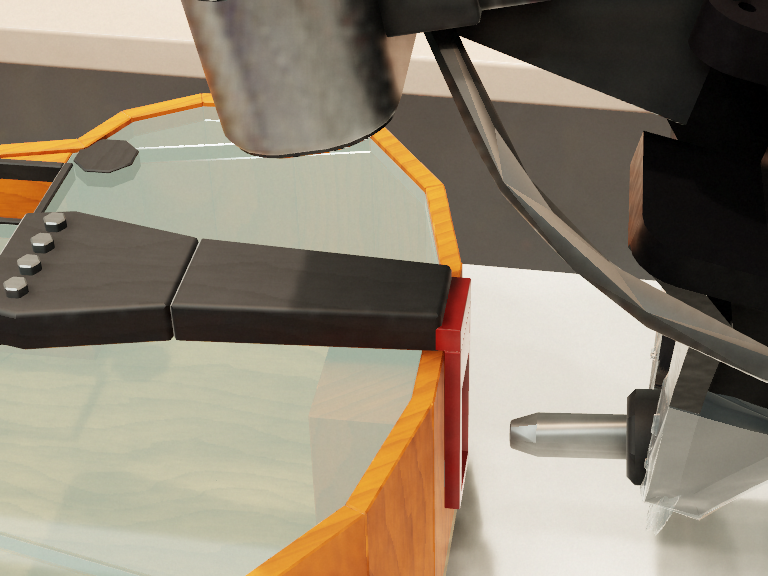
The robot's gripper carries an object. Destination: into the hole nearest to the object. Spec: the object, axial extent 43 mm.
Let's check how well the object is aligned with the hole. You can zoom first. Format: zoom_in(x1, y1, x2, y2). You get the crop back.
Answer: zoom_in(440, 260, 730, 550)
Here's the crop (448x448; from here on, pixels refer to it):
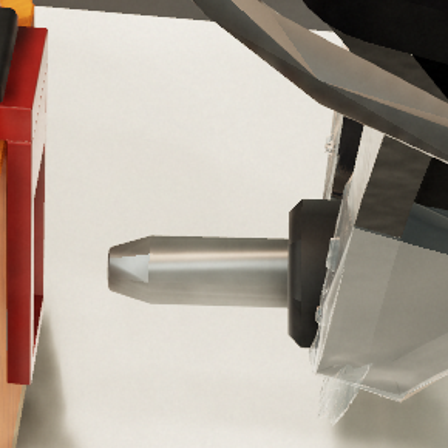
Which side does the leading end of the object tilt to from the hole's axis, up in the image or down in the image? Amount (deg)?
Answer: Down, 3 deg
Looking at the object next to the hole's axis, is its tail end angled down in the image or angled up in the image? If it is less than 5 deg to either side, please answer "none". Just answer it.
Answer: none
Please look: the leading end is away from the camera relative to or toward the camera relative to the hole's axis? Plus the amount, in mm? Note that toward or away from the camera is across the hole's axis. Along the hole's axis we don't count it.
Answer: Hard to tell from this view: somewhere between 16 mm toward and 5 mm toward. I'd look again from closer, or from another side.
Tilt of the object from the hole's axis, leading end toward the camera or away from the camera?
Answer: Away
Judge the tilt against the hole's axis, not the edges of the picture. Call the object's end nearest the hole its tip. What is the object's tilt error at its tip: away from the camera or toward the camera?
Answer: The tip is off by 3° away from the camera.
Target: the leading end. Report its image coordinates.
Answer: (108, 269)
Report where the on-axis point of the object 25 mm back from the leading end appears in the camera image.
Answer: (323, 274)
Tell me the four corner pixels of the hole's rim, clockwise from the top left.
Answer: (43, 144), (41, 294), (32, 350), (34, 198)
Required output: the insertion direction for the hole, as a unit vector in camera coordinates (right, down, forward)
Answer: [-0.99, -0.07, 0.13]
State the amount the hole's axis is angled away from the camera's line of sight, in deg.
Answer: 86 deg
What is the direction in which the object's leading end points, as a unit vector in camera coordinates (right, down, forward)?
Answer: [-0.99, -0.01, 0.17]
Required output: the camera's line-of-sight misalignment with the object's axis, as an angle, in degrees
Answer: 85 deg
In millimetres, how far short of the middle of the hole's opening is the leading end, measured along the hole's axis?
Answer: 9 mm
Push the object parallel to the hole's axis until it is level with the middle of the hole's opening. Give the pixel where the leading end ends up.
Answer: (32, 262)
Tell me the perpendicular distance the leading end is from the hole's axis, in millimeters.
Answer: 7 mm
